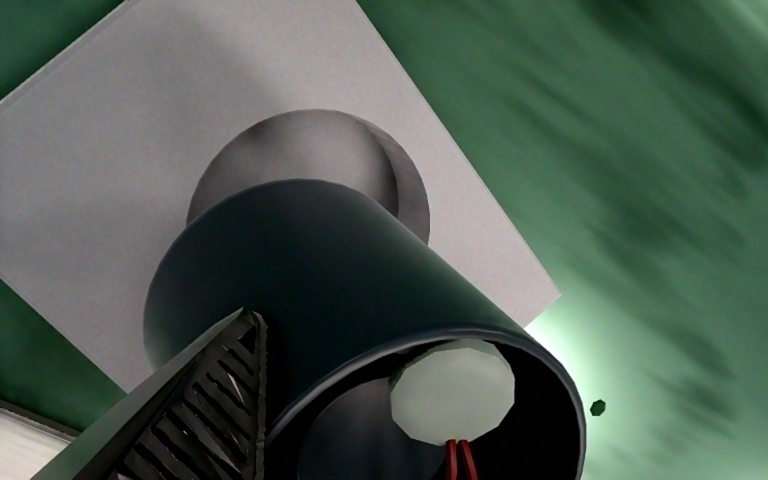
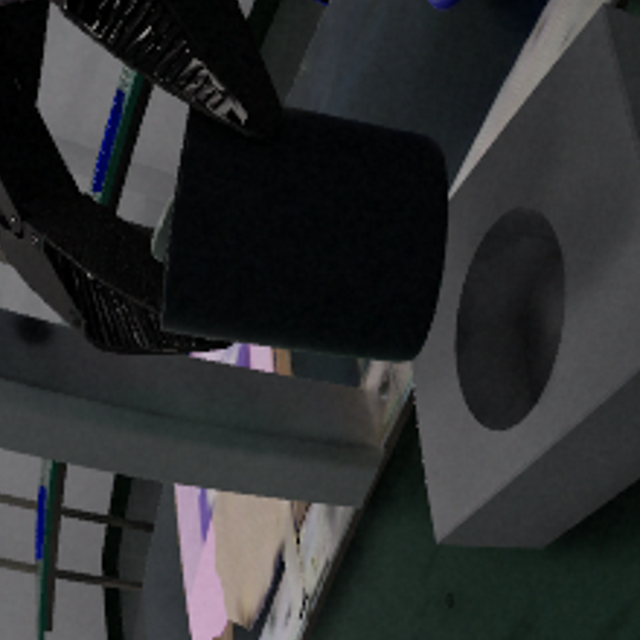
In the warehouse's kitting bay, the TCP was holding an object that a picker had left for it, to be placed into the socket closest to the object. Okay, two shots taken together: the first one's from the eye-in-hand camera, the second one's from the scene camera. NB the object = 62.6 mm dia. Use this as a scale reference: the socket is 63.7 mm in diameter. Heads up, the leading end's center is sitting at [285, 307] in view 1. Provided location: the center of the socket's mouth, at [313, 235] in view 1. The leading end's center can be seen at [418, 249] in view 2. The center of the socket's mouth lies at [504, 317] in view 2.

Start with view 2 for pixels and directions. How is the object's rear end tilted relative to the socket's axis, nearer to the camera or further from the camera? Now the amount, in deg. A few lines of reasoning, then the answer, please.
If it were straight, the object would be seen about 68° from end-on
It's seen about 76° from end-on
Its rear end leans 76 - 68 = 8° further from the camera, so its leading end points nearer to the camera
Answer: Further, 8 deg
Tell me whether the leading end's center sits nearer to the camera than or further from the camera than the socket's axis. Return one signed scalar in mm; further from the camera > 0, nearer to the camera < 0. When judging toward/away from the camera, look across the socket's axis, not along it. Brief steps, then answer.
View 2: leading end at [418, 249], socket at [504, 317]
View 1: leading end at [285, 307], socket at [313, 235]
Let g be the gap along the axis, d the offset away from view 2's camera, and s the offset downward in view 2
s ≈ -13.2 mm
In view 2 it looks 27.0 mm out along the axis: 0.89 g + 0.47 d + 0.01 s = 27.0
In view 1 it looks -15.8 mm across the axis (right is positive): -0.65 d + 0.76 s = -15.8
Solving: g = 25.8 mm, d = 8.9 mm
Answer: 8.9
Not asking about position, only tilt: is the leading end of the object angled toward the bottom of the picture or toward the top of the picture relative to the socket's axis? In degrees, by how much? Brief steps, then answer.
Leading end at [418, 249]
50 mm back along its center line: [241, 220]
If it were straight, that would be at [247, 203]
The difference has a component of 16.7 px toward the bottom of the picture
At about 3.91 px/mm, that's 16.7 / 3.91 = 4.3 mm
Its rear end leans asin(4.3 / 50) = 5° that way, so its leading end points toward the top of the picture
Answer: Up, 5 deg
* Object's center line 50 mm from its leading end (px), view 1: [371, 438]
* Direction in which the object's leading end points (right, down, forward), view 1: [-0.40, -0.38, 0.84]
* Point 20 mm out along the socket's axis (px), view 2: [441, 304]
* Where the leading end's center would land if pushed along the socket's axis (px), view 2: [499, 268]
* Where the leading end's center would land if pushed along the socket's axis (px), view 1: [263, 272]
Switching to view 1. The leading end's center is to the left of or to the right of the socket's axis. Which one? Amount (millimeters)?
Left, 13.3 mm
